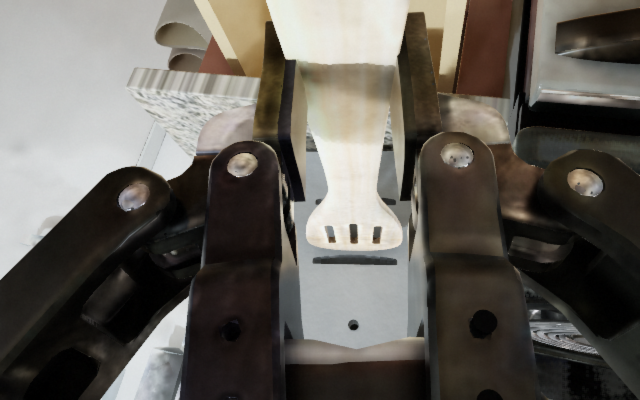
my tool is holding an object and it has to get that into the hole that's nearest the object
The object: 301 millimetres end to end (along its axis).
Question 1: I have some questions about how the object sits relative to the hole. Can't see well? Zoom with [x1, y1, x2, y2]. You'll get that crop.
[220, 70, 480, 330]
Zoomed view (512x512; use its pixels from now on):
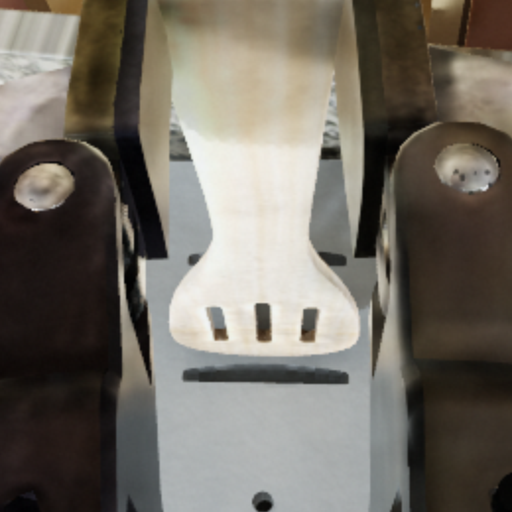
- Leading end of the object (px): (264,351)
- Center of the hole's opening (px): (264,373)
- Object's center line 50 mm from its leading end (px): (263,319)
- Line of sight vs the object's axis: 11°
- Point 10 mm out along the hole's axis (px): (263,365)

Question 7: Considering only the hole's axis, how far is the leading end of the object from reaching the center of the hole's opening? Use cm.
Hard to tell from nearly end-on: roughly 0.00 to 2.90 cm. A side view would settle it.
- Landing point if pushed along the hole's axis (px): (264,352)
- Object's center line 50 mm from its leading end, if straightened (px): (259,305)

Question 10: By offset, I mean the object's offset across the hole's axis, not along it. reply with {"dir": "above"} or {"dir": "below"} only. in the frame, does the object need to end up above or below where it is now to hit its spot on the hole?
{"dir": "below"}

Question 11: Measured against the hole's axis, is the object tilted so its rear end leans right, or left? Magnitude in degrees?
Right, 1°

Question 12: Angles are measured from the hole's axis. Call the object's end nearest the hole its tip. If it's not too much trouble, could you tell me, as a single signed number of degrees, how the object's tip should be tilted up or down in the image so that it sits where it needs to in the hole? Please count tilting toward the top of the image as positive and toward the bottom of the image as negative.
-5°

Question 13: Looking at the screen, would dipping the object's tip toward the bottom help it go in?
Yes
